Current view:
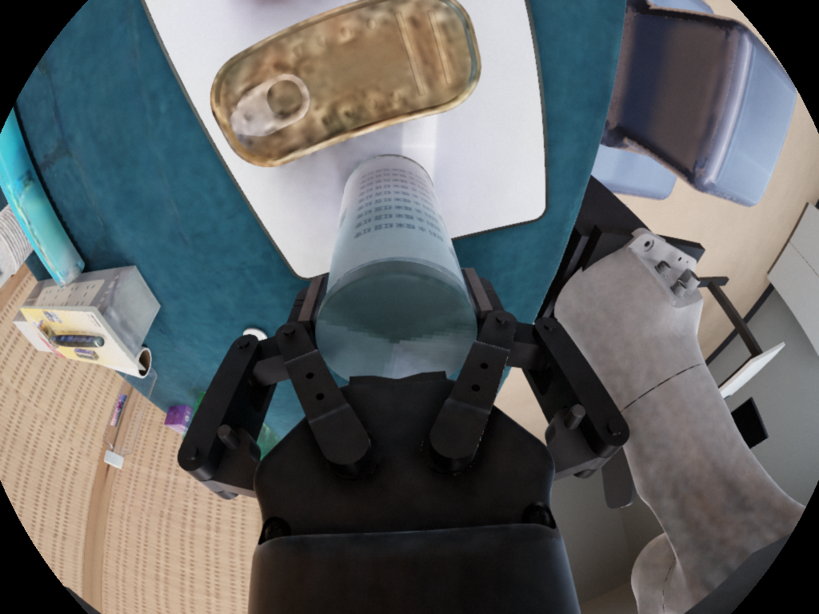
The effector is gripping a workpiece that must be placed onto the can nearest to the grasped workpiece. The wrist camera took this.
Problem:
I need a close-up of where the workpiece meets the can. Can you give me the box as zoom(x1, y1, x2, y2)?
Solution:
zoom(270, 140, 540, 410)
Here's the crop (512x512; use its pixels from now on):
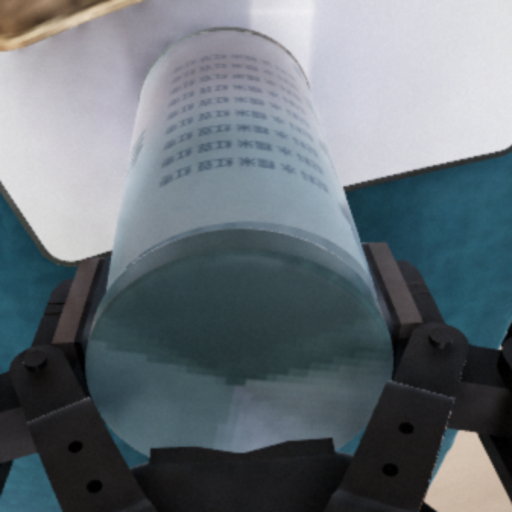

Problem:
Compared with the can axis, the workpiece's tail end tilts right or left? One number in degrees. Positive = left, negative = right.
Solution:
1.0

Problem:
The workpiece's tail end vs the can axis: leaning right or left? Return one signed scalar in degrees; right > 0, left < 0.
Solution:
-1.0

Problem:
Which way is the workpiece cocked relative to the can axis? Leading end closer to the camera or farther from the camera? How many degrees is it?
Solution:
9.6° farther

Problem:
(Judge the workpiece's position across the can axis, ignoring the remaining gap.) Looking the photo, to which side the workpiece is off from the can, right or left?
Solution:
Left

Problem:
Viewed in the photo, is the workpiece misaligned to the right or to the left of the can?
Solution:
Left

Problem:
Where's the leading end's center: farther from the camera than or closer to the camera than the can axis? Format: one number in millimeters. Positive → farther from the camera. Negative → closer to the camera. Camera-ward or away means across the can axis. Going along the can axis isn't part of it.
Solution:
-0.5

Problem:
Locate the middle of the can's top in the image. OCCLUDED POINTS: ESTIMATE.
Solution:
(241, 331)

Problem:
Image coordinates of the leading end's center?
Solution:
(238, 356)

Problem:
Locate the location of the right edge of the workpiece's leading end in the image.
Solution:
(383, 347)

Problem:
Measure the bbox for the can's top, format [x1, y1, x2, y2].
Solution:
[103, 222, 379, 407]

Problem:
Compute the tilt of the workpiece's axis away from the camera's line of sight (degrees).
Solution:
41.8

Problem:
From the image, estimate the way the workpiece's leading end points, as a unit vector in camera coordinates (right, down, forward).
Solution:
[-0.06, -0.61, 0.79]

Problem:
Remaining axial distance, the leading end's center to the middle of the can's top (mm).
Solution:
8.0 mm

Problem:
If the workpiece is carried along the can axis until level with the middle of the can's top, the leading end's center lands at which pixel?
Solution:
(237, 329)
